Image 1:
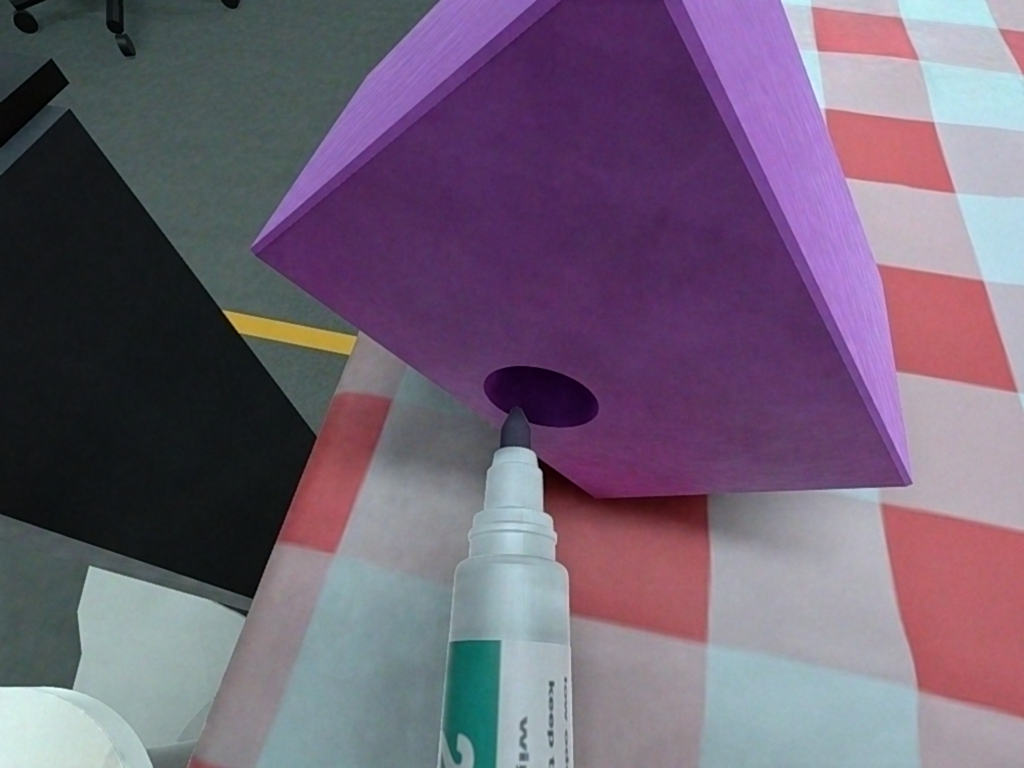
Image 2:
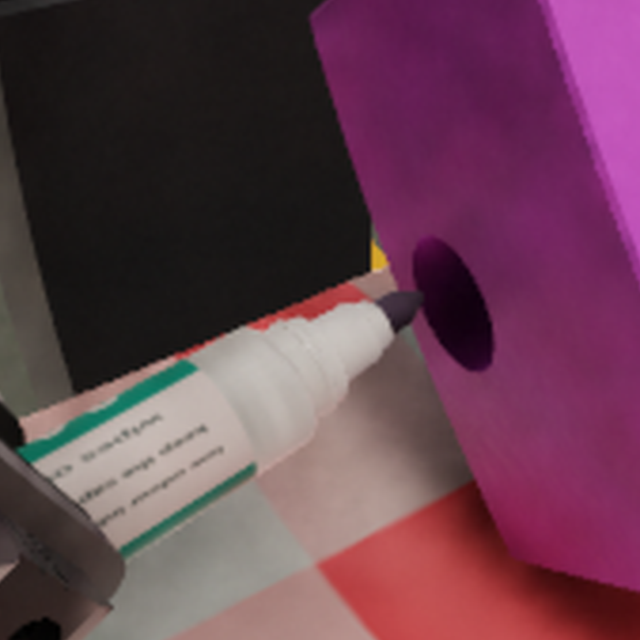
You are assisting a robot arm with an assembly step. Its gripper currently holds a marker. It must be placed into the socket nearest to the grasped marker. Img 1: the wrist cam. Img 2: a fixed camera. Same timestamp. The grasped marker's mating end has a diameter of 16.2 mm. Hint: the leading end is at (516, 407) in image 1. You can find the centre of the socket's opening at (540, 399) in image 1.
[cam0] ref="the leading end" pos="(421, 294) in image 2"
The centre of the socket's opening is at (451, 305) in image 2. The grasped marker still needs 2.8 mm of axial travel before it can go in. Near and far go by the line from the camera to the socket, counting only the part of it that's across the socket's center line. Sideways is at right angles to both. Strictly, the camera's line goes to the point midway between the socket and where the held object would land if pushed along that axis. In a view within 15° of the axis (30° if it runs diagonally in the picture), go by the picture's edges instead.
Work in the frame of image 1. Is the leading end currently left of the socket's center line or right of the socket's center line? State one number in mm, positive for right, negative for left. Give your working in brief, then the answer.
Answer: Leading end at (516, 407), socket at (540, 399)
Gap along the axis ≈ 2.8 mm
Pushed straight in, it lands at (520, 393)
Its miss has a component of 20.3 px left
Scale that way ≈ 5.8 px/mm
Offset = 20.3 / 5.8 = 3.5 mm
Final answer: -3.5
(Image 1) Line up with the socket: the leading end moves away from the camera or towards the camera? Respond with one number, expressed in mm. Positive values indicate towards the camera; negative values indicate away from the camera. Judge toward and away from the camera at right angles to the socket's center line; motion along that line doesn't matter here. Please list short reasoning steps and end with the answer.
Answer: Image 1: leading end at (516, 407), socket at (540, 399)
Image 2: leading end at (421, 294), socket at (451, 305)
Let g be the gap along the axis, d the offset away from image 1's camera, and s the offset to the right in image 1
s ≈ -3.5 mm
In image 1 it looks 2.3 mm out along the axis: 0.88 g + 0.48 d + 0.01 s = 2.3
In image 2 it looks -2.9 mm across the axis (down is positive): 0.6 d + 0.8 s = -2.9
Solving: g = 2.7 mm, d = -0.2 mm
Final answer: -0.2
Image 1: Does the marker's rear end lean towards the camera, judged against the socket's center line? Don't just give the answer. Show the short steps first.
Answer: If it were straight, the marker would be seen about 63° from end-on
It's seen about 62° from end-on
Its rear end leans 63 - 62 = 1° towards the camera, so its leading end points away from the camera
Final answer: yes
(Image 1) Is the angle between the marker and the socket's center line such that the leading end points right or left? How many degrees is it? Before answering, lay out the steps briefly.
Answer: Leading end at (516, 407)
30 mm back along its center line: (510, 596)
If it were straight, that would be at (467, 590)
The difference has a component of 43.2 px right
At about 7.12 px/mm, that's 43.2 / 7.12 = 6.1 mm
Its rear end leans asin(6.1 / 30) = 12° that way, so its leading end points left
Final answer: left, 12 deg
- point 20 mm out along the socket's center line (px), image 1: (512, 510)
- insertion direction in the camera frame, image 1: [0.24, -0.84, 0.49]
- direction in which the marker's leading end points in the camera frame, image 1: [0.03, -0.86, 0.51]
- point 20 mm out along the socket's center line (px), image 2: (326, 356)
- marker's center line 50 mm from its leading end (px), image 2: (123, 475)
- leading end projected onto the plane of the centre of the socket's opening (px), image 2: (437, 288)
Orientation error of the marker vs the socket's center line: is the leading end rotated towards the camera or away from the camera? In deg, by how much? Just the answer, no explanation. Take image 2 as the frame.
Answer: away, 9 deg
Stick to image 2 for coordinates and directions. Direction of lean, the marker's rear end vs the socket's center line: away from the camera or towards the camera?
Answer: towards
